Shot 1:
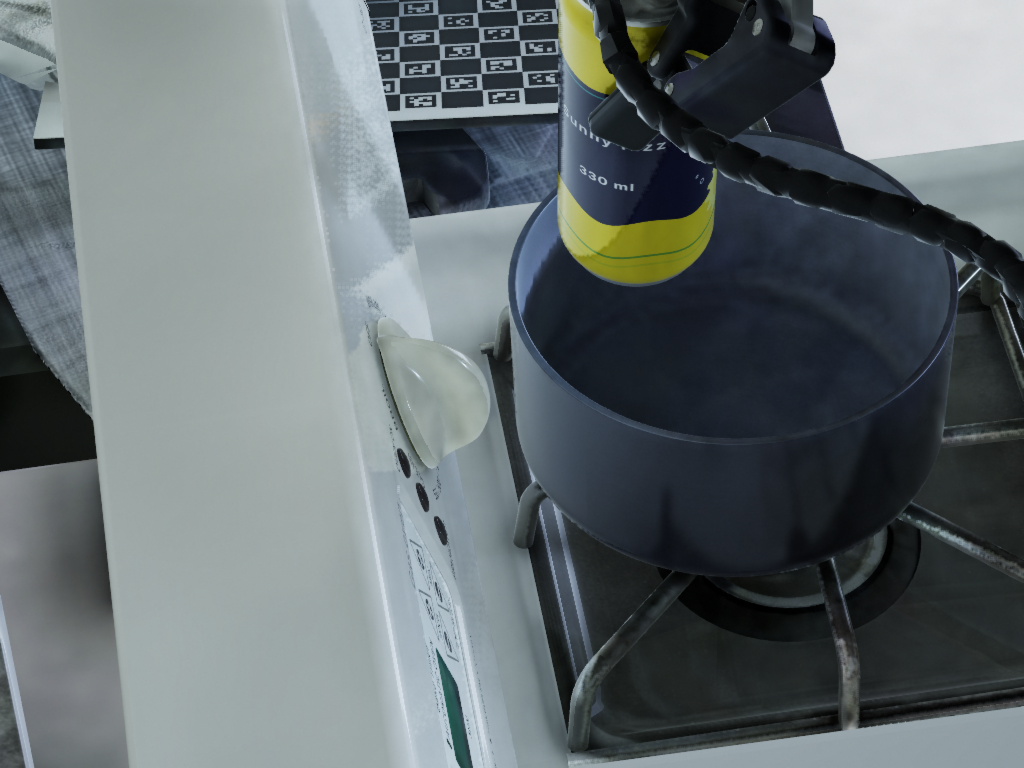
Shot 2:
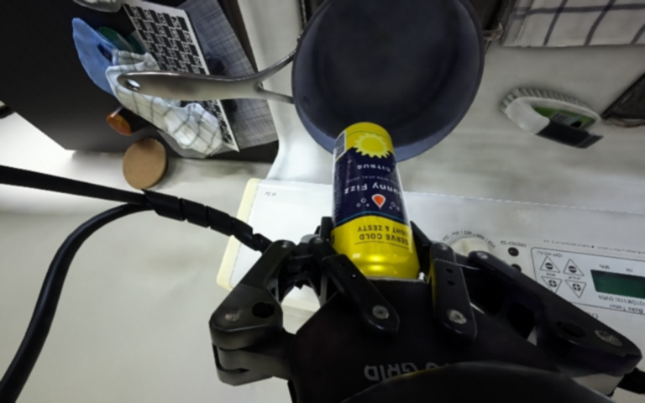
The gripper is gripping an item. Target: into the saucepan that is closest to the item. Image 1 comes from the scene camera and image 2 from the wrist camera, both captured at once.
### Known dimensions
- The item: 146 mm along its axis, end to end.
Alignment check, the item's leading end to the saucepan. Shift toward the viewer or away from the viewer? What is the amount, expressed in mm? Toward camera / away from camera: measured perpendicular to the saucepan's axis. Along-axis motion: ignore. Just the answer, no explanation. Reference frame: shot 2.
toward, 35.0 mm

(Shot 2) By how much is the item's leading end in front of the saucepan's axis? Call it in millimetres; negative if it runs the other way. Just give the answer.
-35.0

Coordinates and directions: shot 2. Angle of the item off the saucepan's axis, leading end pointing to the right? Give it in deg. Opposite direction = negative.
-8

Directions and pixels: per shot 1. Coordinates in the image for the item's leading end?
(635, 234)

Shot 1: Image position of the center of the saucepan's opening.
(732, 279)

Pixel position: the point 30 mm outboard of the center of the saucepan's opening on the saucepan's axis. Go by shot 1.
(734, 221)

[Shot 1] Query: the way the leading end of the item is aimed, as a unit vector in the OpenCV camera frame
[0.01, 0.58, 0.81]

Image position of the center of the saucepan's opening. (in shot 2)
(375, 99)

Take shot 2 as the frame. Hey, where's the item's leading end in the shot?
(361, 143)

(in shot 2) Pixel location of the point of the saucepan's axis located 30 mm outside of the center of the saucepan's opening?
(374, 117)

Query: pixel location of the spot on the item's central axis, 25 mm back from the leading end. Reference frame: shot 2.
(363, 159)

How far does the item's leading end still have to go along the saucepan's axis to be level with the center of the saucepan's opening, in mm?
20.6 mm

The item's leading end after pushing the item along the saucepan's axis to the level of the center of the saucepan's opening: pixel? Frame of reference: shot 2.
(363, 131)

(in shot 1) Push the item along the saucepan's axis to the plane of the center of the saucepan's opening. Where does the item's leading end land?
(635, 274)
